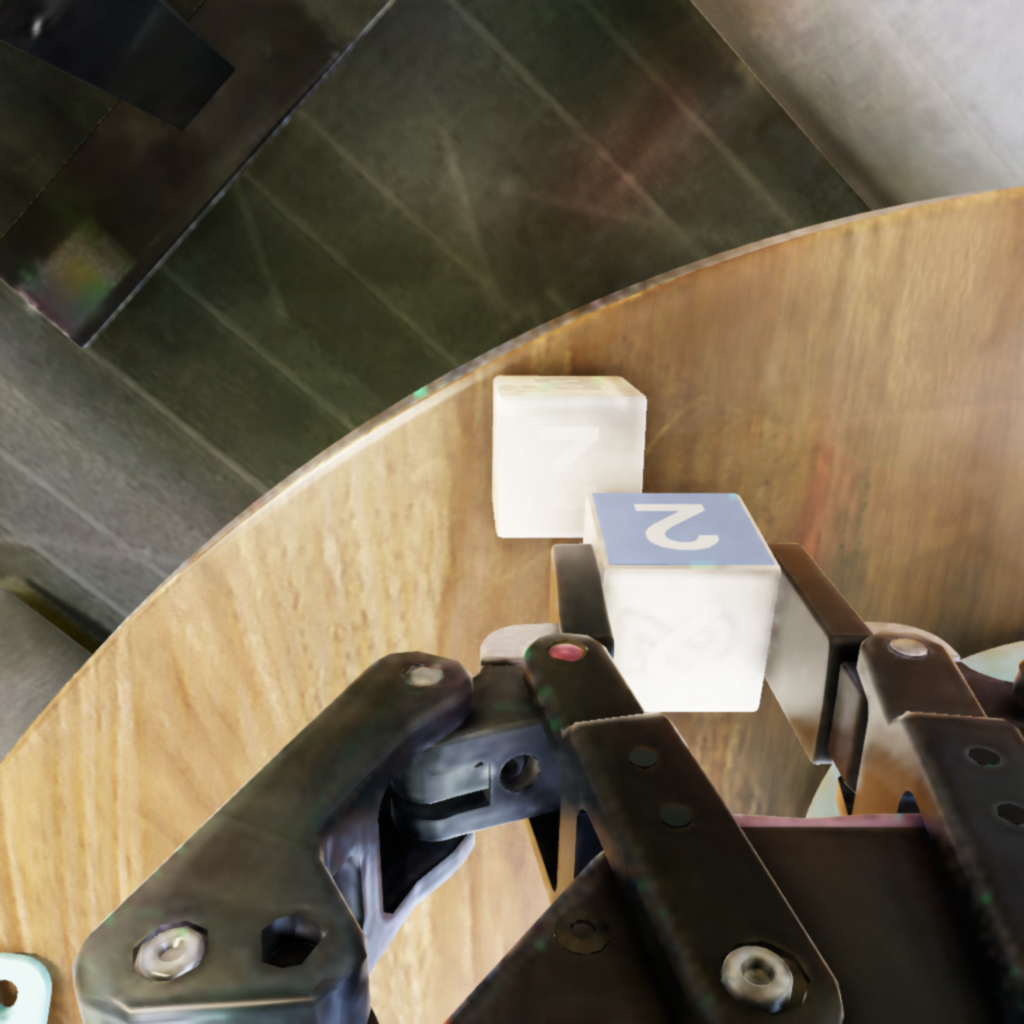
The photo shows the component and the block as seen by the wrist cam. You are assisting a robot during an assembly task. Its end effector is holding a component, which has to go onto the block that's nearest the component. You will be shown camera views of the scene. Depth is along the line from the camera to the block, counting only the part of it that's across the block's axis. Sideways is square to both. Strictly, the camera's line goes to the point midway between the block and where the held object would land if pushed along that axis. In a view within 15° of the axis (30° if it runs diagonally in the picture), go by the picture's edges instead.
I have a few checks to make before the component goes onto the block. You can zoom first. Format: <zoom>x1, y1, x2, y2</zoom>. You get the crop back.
<zoom>380, 340, 820, 780</zoom>
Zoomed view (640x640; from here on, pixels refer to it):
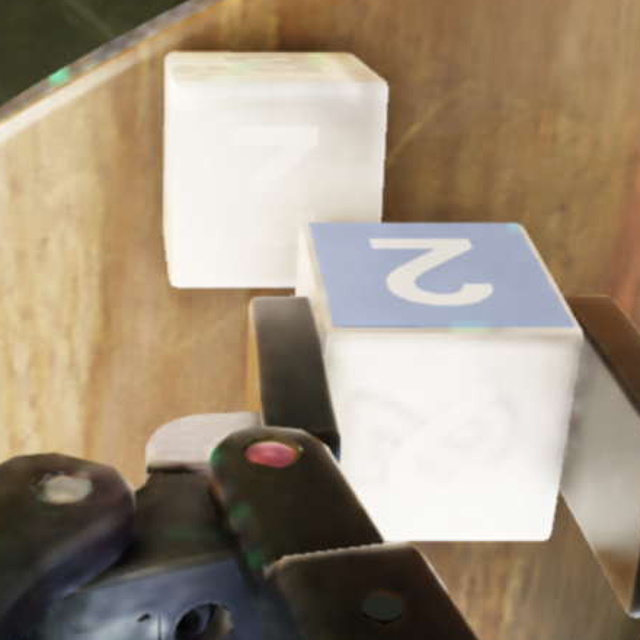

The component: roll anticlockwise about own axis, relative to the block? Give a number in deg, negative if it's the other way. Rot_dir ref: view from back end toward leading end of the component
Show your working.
Across its leading end, its midline runs from [292, 318] to [510, 318]
Matched to the block, that would run from [292, 318] to [510, 319]
So it's rolled about 0°
Answer: 0

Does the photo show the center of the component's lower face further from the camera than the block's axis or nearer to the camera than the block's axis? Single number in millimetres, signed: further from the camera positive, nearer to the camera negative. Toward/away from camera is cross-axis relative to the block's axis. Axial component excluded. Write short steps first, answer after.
Leading end at [401, 318], block at [277, 186]
Gap along the axis ≈ 8.7 mm
Pushed straight on, it lands at [389, 299]
Its miss has a component of 153.1 px further from the camera
Scale that way ≈ 6.84 px/mm
Offset = 153.1 / 6.84 = 22.4 mm
Answer: 22.4

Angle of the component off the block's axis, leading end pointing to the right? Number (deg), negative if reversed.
6

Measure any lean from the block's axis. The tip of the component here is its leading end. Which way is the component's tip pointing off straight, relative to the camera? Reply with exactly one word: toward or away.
toward

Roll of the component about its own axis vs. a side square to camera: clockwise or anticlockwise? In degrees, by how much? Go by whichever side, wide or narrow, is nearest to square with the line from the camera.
Clockwise, 21°

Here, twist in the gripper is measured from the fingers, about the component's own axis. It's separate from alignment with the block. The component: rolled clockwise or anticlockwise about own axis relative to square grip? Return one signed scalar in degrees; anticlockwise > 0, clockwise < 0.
0
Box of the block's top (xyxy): [169, 78, 389, 289]
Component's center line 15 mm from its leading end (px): [421, 377]
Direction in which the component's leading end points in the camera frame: [-0.03, -0.44, 0.90]
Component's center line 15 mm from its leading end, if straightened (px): [425, 356]
